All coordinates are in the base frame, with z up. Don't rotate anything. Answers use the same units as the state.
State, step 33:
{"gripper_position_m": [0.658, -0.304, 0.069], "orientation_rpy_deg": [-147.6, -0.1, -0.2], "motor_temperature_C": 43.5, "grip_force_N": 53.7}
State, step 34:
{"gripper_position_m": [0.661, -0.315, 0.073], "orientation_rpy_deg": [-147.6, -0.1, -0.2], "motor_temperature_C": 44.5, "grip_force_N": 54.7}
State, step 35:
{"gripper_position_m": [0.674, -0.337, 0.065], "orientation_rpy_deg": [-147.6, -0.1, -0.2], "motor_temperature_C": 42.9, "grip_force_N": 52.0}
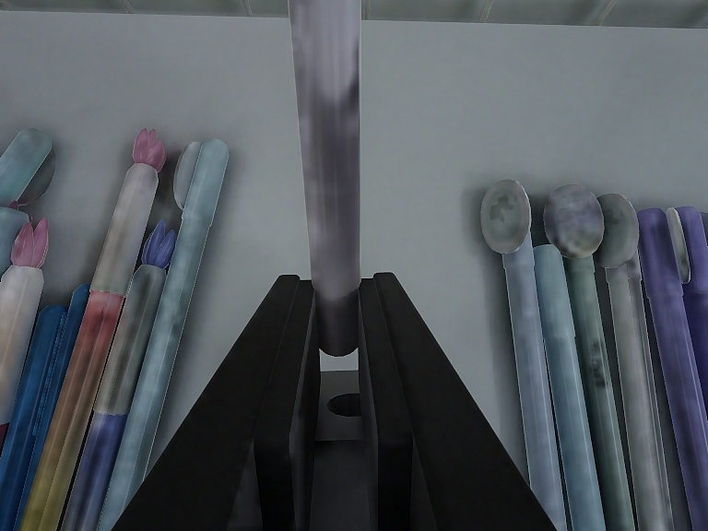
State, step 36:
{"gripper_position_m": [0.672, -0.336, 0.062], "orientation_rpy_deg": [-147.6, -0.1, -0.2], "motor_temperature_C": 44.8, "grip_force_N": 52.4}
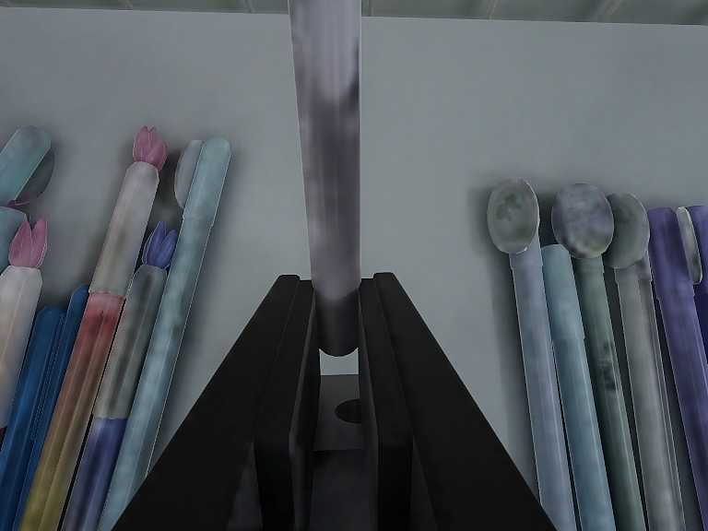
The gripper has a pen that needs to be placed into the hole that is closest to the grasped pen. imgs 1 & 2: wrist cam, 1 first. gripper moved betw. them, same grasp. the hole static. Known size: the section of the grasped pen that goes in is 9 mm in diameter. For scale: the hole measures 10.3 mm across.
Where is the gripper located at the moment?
[0.672, -0.336, 0.062]
